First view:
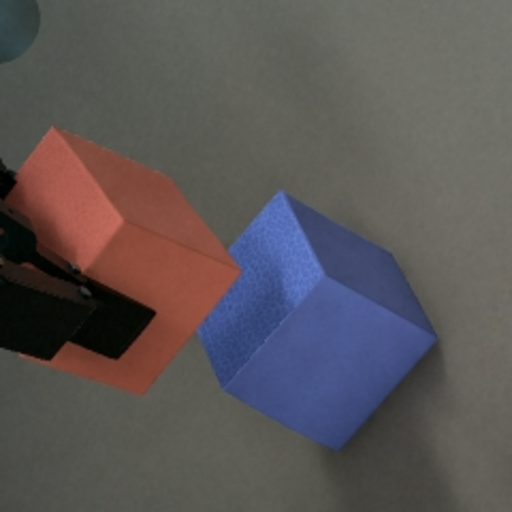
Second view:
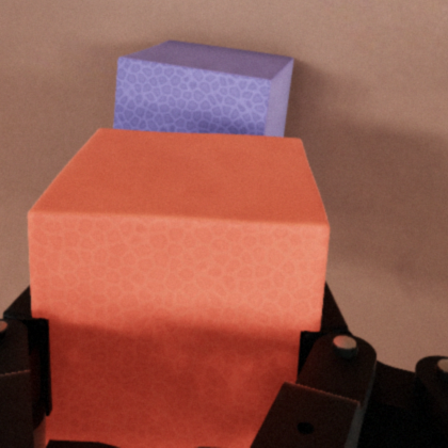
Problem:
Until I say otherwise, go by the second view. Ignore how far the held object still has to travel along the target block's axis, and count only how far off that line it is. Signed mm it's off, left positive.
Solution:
-17.4 mm
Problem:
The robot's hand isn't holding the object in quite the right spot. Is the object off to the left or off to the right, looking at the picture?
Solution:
It's off to the right.
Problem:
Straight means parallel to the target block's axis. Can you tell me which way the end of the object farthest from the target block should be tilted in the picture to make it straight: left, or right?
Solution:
Left
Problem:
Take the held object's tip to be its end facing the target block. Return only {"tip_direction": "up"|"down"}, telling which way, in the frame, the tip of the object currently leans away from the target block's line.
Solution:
{"tip_direction": "up"}
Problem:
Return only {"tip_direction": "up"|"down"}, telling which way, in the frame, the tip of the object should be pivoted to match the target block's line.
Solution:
{"tip_direction": "down"}
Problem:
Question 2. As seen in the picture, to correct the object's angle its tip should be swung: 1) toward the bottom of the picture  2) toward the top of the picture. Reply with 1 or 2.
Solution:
1
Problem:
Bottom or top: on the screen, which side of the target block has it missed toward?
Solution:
bottom
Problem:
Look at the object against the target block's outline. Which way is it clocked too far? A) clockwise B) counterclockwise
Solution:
B
